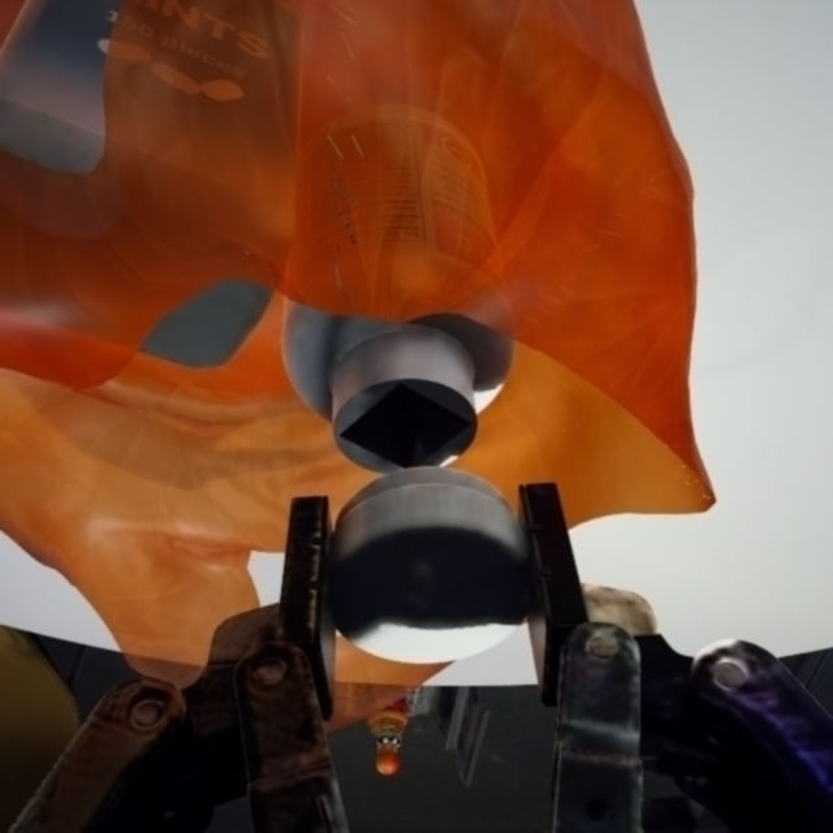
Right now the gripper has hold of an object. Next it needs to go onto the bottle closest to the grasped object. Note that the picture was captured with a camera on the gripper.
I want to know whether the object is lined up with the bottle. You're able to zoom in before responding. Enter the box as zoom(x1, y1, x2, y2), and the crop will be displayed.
zoom(180, 230, 620, 670)
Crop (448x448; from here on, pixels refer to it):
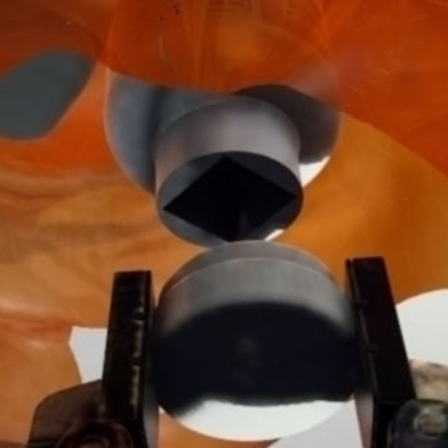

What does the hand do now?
Tilt the object's tail end 9° further from the camera, pivoting on its leading end. Shift the object 2 mm to the left. Then push it straight on.
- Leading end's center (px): (250, 309)
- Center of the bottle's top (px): (230, 203)
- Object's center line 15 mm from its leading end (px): (254, 368)
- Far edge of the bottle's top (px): (233, 249)
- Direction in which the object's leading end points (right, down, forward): [-0.05, -0.62, 0.78]
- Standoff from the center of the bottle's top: 28 mm
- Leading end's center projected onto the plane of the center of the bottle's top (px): (241, 202)
